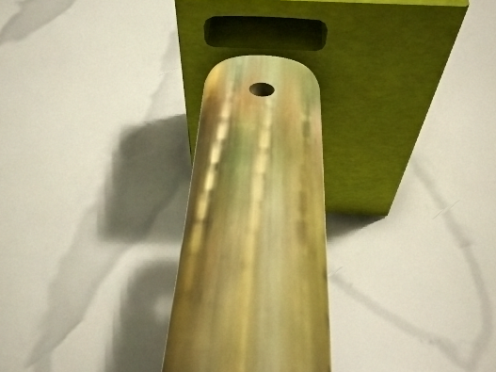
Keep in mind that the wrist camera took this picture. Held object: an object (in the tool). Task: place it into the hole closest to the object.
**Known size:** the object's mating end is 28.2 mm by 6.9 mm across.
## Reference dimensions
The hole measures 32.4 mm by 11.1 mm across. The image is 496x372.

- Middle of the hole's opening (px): (265, 33)
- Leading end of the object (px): (263, 63)
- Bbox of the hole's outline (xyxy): [204, 16, 327, 50]
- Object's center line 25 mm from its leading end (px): (259, 118)
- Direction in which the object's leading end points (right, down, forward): [0.09, -0.65, 0.76]
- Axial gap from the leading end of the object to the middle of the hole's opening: 6.7 mm
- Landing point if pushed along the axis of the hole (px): (264, 45)

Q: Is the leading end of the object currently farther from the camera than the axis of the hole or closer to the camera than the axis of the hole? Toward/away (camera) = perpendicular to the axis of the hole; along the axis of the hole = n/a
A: Farther

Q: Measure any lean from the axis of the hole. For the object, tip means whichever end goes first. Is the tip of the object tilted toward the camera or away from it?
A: away
